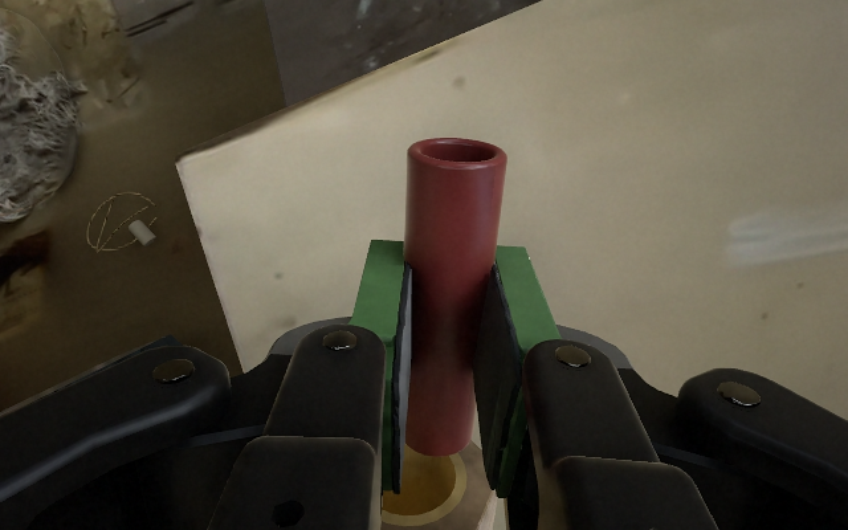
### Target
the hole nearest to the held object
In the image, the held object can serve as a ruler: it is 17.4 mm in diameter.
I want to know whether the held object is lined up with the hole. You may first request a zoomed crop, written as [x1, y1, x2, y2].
[230, 90, 670, 530]
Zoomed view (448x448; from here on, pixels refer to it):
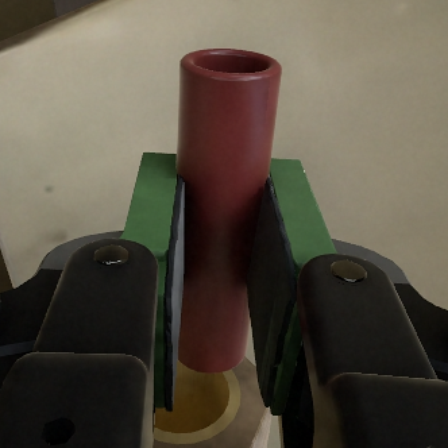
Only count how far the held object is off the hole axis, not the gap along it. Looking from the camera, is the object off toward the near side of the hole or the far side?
Far side
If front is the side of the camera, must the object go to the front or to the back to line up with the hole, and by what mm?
To the front, 8.2 mm.
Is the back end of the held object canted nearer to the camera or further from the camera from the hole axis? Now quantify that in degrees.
1° nearer
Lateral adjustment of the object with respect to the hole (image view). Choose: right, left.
Left
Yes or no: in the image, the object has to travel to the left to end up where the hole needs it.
Yes
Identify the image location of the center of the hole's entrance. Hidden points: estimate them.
(180, 389)
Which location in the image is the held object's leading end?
(208, 345)
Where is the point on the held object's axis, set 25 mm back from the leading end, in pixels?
(215, 256)
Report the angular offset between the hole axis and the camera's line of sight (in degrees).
41
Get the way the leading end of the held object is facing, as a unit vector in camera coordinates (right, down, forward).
[-0.05, 0.88, 0.47]
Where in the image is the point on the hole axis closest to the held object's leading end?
(181, 371)
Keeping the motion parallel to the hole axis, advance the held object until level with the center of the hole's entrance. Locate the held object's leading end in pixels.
(207, 363)
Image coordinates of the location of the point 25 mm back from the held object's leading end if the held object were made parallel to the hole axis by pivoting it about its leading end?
(216, 255)
